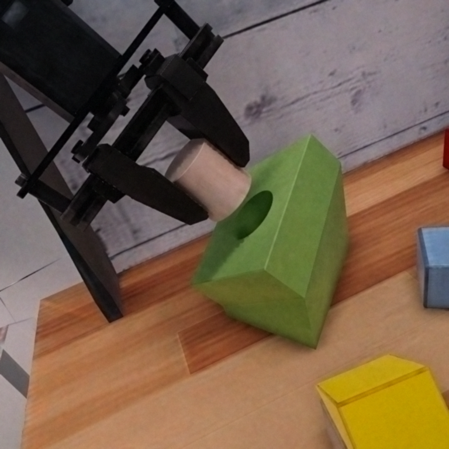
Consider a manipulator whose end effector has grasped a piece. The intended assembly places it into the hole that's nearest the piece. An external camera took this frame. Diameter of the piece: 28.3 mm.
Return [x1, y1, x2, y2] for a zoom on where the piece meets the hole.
[150, 150, 300, 300]
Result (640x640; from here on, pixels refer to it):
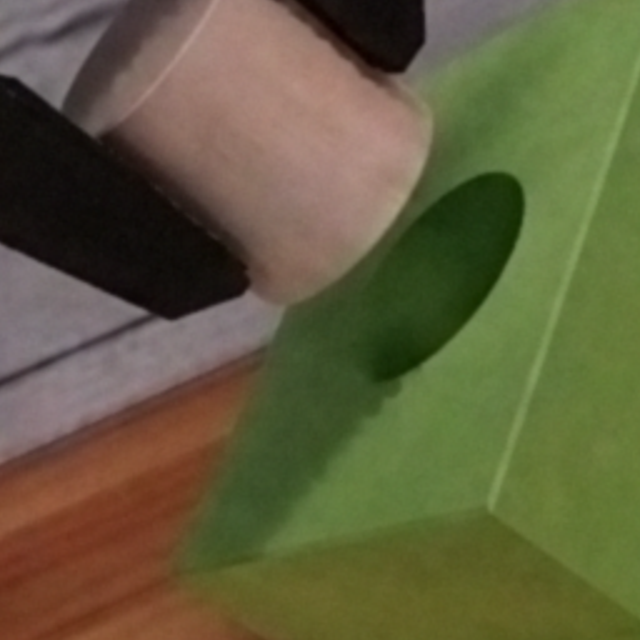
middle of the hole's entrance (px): (432, 275)
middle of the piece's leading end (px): (342, 201)
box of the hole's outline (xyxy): [347, 172, 524, 382]
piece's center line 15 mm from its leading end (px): (242, 120)
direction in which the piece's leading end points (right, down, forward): [0.72, 0.55, 0.44]
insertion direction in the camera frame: [0.75, 0.55, 0.38]
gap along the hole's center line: 15 mm
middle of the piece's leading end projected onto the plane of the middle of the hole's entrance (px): (440, 277)

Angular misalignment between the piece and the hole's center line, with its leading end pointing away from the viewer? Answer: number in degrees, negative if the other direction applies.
4

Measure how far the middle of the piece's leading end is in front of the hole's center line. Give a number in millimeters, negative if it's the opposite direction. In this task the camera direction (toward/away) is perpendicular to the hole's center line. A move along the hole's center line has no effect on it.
2
